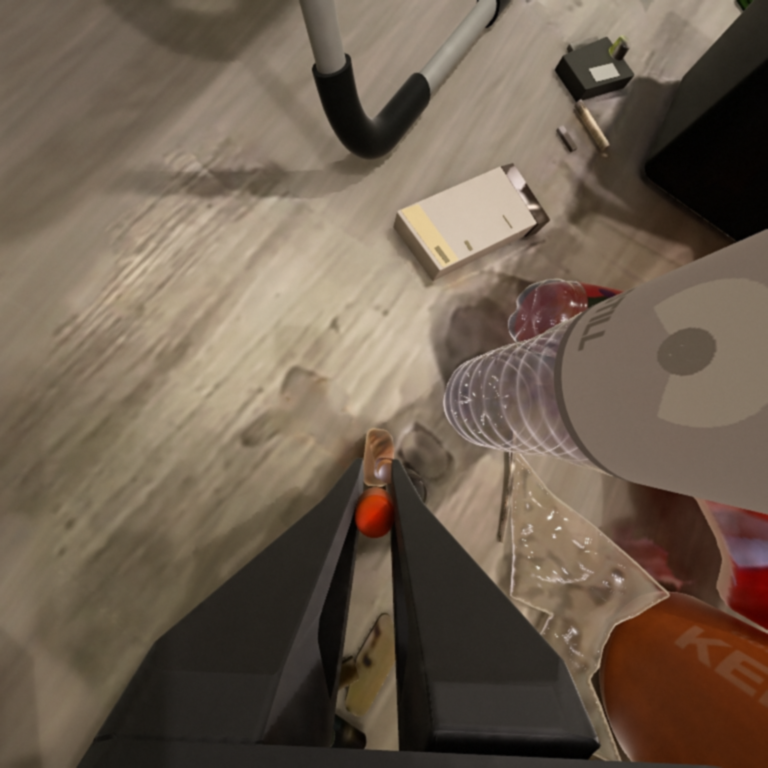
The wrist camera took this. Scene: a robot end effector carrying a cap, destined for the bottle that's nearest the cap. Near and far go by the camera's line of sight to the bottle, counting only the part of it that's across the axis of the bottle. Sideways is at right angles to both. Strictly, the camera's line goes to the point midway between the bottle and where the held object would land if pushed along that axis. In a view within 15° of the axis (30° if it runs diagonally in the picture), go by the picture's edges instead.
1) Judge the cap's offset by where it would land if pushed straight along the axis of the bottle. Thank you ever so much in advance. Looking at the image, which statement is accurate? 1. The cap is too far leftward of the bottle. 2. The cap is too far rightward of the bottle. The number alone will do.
1

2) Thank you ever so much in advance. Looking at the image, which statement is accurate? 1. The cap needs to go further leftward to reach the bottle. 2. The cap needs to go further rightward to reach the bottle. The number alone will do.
2

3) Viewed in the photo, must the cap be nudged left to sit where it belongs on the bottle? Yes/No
No

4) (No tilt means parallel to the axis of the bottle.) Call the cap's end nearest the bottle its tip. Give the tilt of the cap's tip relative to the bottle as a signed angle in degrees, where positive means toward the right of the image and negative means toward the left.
+4°

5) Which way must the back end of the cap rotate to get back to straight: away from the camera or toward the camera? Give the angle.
Away from the camera, 8°

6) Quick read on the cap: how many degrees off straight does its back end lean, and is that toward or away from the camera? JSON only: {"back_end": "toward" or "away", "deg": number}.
{"back_end": "toward", "deg": 8}

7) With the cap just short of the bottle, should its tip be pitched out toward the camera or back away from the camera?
Out toward the camera
